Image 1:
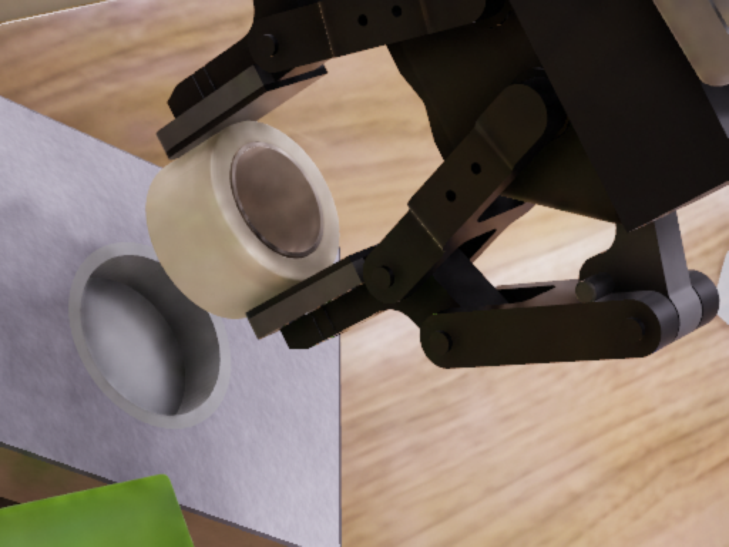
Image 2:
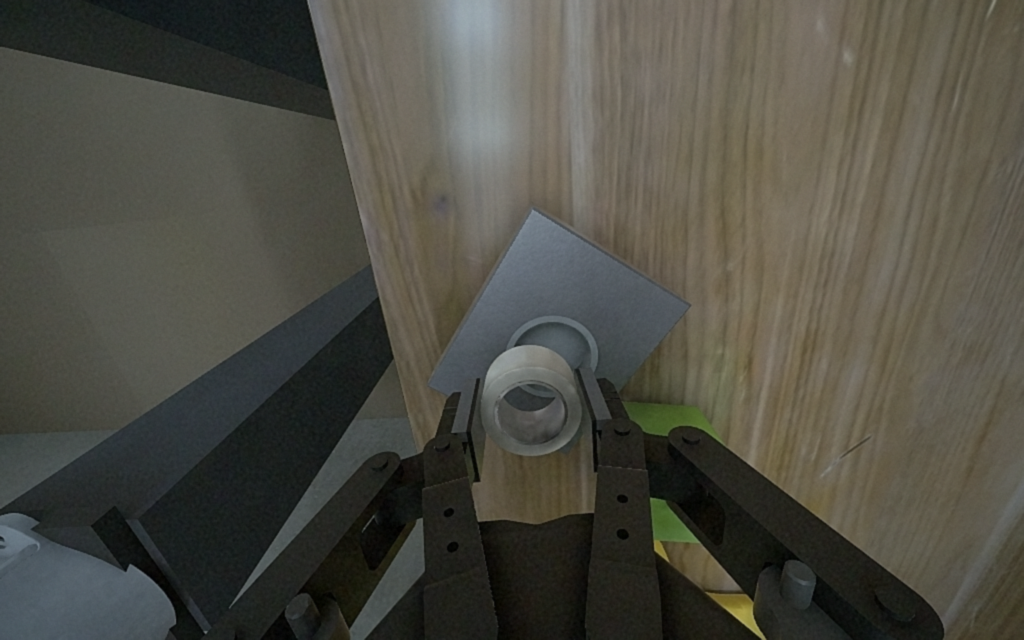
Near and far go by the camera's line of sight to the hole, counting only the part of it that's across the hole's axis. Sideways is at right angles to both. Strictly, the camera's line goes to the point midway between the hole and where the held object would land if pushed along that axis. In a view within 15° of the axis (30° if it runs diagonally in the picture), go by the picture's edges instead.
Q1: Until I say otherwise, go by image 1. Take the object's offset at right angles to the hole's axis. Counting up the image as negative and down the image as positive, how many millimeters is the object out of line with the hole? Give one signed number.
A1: -11 mm

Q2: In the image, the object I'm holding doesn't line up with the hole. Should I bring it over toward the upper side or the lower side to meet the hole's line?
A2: lower

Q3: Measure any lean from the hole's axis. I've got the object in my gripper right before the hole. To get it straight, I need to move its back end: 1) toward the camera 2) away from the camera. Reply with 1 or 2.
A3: 1
